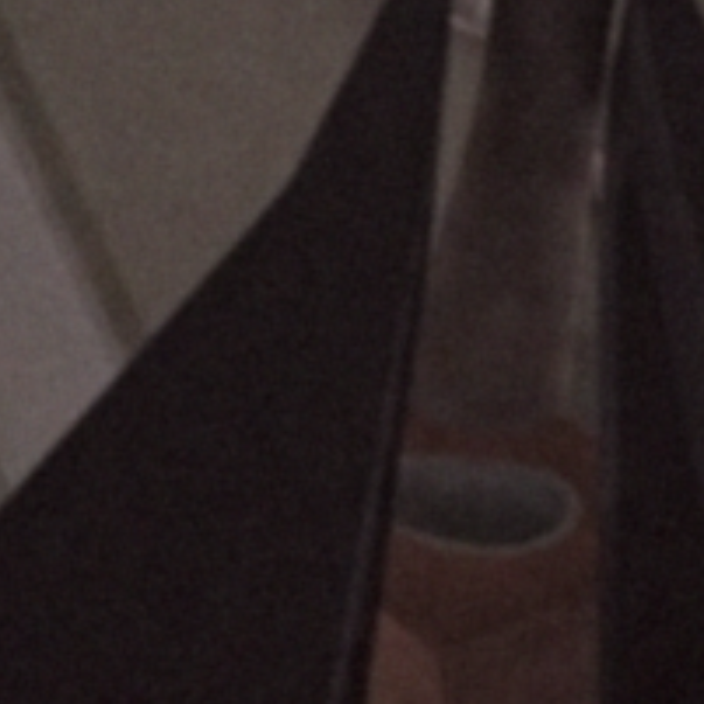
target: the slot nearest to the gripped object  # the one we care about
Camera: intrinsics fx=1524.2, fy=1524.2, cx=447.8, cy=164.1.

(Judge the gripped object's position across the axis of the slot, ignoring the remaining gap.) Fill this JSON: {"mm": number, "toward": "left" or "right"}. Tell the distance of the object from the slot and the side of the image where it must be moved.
{"mm": 1.5, "toward": "left"}
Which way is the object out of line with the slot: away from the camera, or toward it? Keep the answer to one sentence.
It is out of line away from the camera.
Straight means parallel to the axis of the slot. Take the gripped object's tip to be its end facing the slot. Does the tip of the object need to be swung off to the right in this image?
Yes.
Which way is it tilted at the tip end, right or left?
left
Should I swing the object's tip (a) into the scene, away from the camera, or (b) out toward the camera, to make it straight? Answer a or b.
b
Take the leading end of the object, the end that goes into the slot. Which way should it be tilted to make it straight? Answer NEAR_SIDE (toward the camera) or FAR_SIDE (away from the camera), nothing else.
NEAR_SIDE
